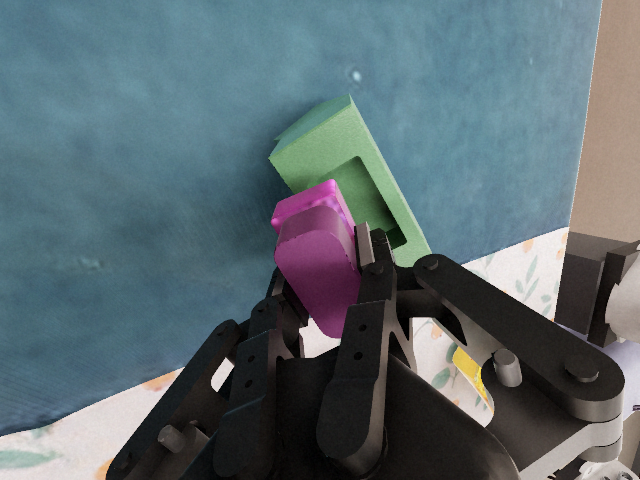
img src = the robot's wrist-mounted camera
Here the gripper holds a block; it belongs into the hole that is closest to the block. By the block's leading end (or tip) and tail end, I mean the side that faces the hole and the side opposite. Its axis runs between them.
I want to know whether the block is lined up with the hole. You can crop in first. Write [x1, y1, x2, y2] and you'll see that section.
[190, 90, 490, 390]
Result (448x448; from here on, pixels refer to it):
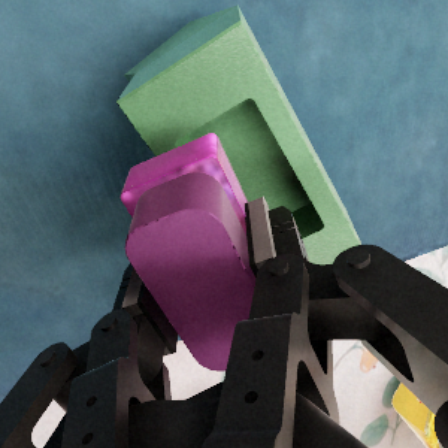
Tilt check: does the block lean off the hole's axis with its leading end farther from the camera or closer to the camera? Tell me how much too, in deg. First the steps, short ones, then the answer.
Leading end at (209, 224)
30 mm back along its center line: (208, 276)
If it were straight, that would be at (206, 276)
The difference has a component of 0.6 px farther from the camera
At about 2.58 px/mm, that's 0.6 / 2.58 = 0.2 mm
Its tail end leans asin(0.2 / 30) = 0° that way
Answer: 0°
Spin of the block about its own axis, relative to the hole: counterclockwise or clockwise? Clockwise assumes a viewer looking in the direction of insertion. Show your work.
Across its leading end, its midline runs from (169, 239) to (251, 209)
Matched to the hole, that would run from (172, 243) to (249, 204)
So it's rolled about 7° clockwise
Answer: Clockwise
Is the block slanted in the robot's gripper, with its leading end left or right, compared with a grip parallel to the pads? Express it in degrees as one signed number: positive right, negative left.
0
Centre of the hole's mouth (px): (253, 187)
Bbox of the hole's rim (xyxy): [173, 96, 326, 260]
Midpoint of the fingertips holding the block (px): (212, 250)
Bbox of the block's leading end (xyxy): [127, 130, 282, 299]
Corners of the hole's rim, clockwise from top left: (173, 142), (251, 96), (326, 227), (254, 260)
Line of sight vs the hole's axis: 27°
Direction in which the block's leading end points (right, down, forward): [0.04, -0.53, 0.85]
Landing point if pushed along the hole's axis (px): (211, 190)
